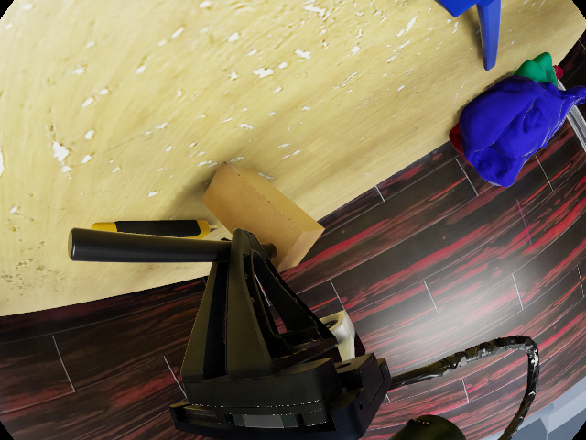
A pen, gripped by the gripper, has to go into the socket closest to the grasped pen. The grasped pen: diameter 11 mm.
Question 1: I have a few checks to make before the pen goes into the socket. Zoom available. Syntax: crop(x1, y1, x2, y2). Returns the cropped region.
crop(220, 210, 320, 310)
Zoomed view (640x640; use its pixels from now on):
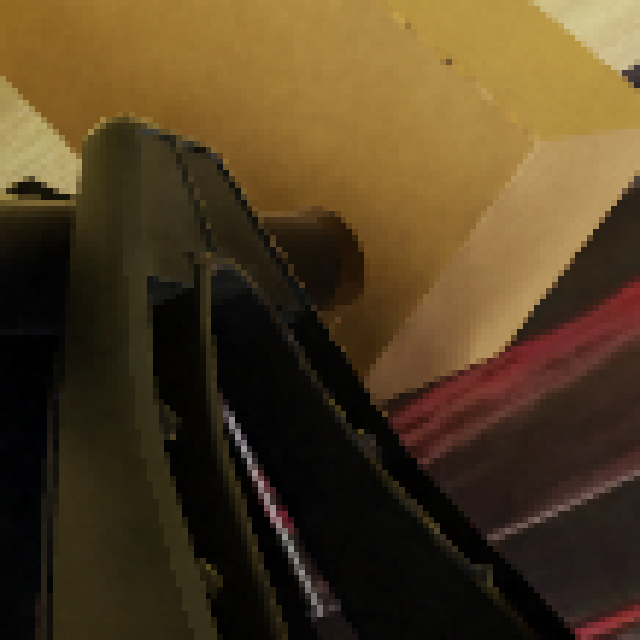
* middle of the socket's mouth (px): (312, 267)
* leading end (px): (301, 268)
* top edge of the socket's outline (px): (298, 207)
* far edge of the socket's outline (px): (263, 278)
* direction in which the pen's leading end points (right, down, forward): [0.46, 0.11, 0.88]
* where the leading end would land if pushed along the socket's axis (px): (319, 264)
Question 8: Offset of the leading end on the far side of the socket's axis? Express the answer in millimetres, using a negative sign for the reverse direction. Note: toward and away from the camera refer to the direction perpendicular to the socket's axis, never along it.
-0.9
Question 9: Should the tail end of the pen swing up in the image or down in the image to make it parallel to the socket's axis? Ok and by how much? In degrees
down, 7 deg
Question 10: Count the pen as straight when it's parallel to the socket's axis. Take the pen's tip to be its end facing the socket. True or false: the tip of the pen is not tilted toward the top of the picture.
True
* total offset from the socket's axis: 0.9 mm
